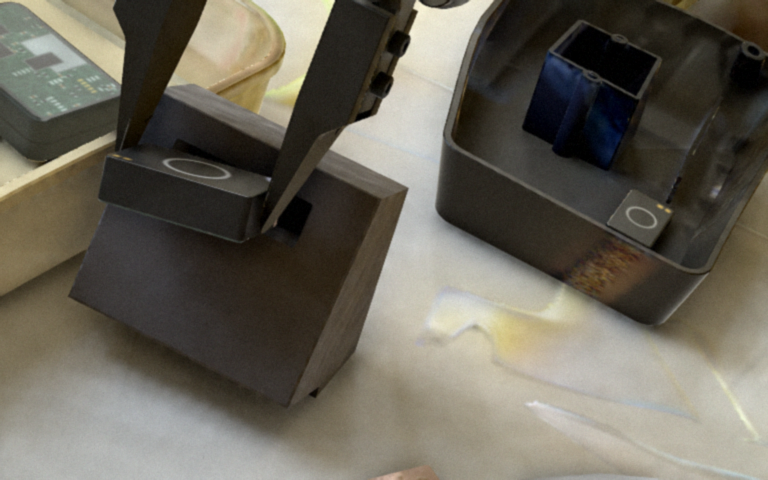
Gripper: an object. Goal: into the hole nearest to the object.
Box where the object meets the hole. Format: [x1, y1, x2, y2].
[60, 0, 360, 300]
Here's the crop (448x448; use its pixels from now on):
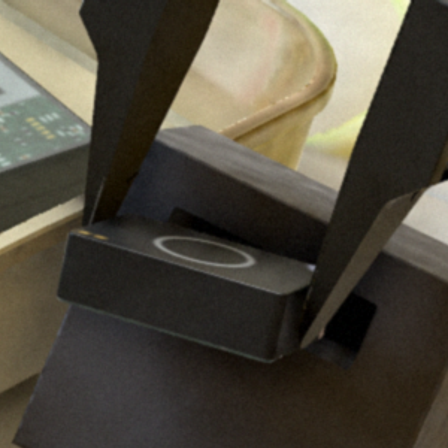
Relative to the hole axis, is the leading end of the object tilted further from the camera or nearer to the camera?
Nearer
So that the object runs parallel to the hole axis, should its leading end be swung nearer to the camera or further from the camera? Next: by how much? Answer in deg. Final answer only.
Further, 4.1°
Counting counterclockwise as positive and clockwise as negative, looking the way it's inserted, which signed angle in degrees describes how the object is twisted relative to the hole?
10.4°
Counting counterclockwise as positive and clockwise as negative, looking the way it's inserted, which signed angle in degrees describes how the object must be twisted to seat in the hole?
-10.4°
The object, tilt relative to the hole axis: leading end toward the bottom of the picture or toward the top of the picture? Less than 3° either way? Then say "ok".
ok
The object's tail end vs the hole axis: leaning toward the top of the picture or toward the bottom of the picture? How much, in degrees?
Down, 2.3°
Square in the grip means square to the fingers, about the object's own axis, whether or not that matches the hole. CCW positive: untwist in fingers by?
-10.7°
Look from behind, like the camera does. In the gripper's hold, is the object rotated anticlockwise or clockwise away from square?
It's rotated anticlockwise by 10.7 degrees.
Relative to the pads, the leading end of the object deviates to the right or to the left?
Left
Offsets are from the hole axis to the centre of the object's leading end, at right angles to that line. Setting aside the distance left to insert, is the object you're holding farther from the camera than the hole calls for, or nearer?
Farther
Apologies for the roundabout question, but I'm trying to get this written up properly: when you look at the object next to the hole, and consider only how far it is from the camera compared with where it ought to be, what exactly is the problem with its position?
It's too far from the camera
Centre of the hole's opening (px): (261, 288)
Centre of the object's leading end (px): (226, 274)
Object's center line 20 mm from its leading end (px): (177, 293)
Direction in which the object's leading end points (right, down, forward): [0.28, -0.17, 0.94]
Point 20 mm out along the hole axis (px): (221, 300)
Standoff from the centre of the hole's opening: 4.8 mm
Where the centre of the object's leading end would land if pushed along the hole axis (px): (235, 271)
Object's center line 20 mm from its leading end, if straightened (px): (184, 286)
